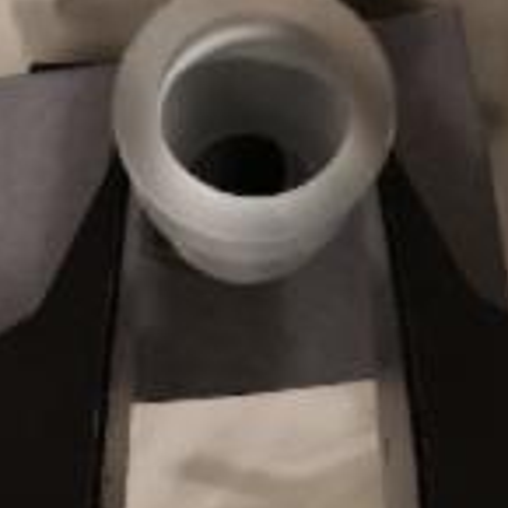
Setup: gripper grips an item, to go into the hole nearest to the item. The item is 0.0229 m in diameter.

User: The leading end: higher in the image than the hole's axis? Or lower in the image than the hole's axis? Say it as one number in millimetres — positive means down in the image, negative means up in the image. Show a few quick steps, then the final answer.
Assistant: Leading end at (247, 197), hole at (201, 176)
Gap along the axis ≈ 23.4 mm
Pushed straight in, it lands at (270, 220)
Its miss has a component of 48.8 px down in the image
Scale that way ≈ 6.93 px/mm
Offset = 48.8 / 6.93 = 7.0 mm
Answer: +7.0
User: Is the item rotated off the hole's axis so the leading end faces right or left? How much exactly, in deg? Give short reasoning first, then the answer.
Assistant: Leading end at (247, 197)
30 mm back along its center line: (252, 137)
If it were straight, that would be at (202, 152)
The difference has a component of 49.8 px right
At about 11.0 px/mm, that's 49.8 / 11.0 = 4.5 mm
Its rear end leans asin(4.5 / 30) = 9° that way, so its leading end points left
Answer: Left, 9°
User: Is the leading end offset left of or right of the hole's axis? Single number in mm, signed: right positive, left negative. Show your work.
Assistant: Leading end at (247, 197), hole at (201, 176)
Gap along the axis ≈ 23.4 mm
Pushed straight in, it lands at (270, 220)
Its miss has a component of 68.0 px right
Scale that way ≈ 7.14 px/mm
Offset = 68.0 / 7.14 = 9.5 mm
Answer: +9.5
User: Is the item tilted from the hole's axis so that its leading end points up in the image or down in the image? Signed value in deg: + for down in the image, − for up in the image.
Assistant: +2
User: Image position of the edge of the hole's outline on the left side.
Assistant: (118, 180)
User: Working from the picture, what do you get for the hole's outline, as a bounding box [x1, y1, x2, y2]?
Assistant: [118, 95, 286, 259]
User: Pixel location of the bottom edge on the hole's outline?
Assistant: (202, 259)
